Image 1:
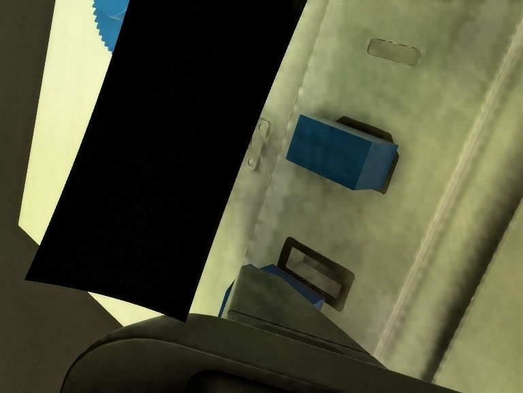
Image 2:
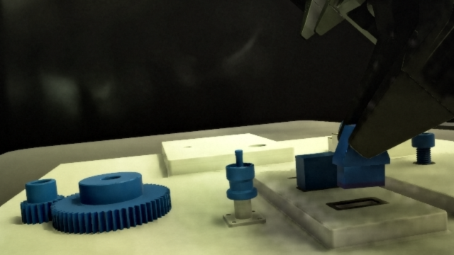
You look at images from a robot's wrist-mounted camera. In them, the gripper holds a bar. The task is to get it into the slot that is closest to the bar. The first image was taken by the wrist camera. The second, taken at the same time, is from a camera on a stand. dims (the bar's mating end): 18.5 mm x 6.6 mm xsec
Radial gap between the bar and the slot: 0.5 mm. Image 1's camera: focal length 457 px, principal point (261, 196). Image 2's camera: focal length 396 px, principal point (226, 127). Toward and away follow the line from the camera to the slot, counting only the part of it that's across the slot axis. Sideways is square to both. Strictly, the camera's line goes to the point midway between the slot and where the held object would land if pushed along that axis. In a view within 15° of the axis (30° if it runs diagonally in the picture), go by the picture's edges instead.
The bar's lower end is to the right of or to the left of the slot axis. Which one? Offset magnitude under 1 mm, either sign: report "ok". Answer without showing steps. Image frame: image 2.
Right
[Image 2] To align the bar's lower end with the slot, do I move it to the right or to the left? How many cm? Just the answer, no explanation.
0.22 cm left
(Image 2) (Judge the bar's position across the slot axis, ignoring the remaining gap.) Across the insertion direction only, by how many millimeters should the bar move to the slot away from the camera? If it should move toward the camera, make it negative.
+3.0 mm
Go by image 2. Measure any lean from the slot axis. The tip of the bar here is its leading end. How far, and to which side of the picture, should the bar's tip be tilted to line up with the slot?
3° to the right
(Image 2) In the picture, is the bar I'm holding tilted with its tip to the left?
Yes
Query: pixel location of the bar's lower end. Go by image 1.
(294, 290)
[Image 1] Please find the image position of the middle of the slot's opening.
(312, 272)
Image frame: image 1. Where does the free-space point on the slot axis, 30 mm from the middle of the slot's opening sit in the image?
(248, 294)
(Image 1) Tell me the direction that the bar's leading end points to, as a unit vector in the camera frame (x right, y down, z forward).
[0.58, -0.08, 0.81]
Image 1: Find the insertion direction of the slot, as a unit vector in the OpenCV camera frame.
[0.60, -0.04, 0.80]
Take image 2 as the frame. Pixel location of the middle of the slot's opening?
(356, 203)
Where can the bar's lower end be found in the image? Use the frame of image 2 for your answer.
(360, 185)
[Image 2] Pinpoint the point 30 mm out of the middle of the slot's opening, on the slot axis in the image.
(352, 135)
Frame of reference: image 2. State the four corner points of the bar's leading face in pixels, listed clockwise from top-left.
(337, 185), (376, 182), (385, 185), (344, 189)
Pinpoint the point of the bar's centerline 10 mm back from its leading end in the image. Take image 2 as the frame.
(360, 162)
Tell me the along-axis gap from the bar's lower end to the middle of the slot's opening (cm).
0.85
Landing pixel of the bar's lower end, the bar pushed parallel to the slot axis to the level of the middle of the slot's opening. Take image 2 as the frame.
(361, 205)
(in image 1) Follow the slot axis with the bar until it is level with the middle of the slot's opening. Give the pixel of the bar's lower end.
(310, 284)
